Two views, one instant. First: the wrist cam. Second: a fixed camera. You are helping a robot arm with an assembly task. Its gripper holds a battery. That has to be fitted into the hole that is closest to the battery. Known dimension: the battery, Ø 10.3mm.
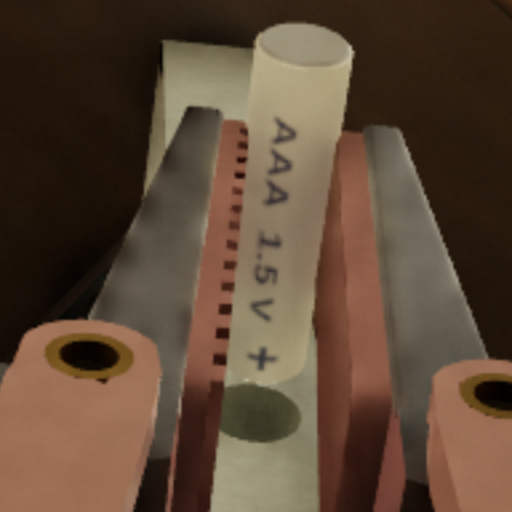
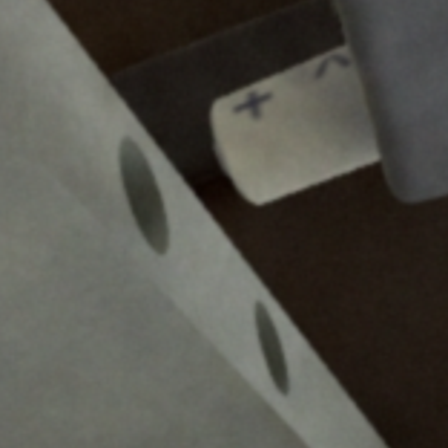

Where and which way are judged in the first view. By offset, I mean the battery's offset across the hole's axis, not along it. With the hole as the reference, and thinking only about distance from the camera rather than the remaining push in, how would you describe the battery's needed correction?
Further from the camera

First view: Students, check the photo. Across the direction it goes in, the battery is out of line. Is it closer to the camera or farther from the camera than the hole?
Closer

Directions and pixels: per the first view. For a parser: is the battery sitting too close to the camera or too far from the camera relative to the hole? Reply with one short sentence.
It is too close to the camera.

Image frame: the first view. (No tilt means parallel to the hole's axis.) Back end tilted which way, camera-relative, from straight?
Toward the camera.

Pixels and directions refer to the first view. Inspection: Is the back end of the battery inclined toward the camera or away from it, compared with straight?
The back end is inclined 4° toward the camera.

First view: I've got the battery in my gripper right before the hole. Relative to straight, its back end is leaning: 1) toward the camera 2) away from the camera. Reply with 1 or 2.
1
